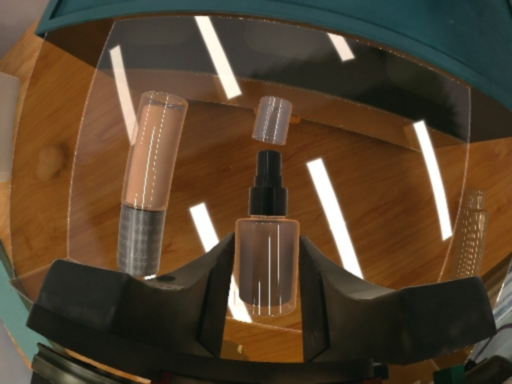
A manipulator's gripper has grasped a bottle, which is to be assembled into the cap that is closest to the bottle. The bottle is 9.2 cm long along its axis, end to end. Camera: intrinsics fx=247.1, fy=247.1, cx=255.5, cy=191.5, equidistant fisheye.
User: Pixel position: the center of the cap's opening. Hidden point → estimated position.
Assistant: (268, 140)
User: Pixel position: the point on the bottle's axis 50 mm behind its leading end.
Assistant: (267, 237)
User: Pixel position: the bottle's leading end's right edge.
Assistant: (281, 153)
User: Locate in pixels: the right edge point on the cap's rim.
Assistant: (283, 143)
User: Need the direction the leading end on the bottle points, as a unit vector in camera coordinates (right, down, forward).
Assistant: [0.03, -0.99, 0.11]
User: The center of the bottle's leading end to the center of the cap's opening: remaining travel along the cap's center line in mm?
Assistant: 6.2 mm
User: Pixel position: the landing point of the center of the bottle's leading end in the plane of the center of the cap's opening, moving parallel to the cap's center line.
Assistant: (271, 142)
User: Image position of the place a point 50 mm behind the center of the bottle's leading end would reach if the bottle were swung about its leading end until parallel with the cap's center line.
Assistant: (252, 233)
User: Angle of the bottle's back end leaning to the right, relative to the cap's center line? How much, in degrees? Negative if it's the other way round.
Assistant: 10
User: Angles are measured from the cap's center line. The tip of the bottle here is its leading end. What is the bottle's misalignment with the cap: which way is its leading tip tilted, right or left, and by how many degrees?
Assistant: Left, 10 degrees
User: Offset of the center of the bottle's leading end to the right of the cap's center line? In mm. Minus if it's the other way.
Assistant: 1.9
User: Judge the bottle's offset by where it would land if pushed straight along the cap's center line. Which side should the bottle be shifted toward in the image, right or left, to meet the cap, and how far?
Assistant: Left, 1.9 mm
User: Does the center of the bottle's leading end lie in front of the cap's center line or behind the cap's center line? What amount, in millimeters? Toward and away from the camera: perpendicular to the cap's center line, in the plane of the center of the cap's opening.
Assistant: Hard to tell from this view: somewhere between 1.0 mm in front and 16.0 mm behind. I'd look again from closer, or from another side.
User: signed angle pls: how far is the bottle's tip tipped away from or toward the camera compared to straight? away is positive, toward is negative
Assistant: +10°
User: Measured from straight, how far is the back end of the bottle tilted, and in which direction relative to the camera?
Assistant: 10°, toward the camera
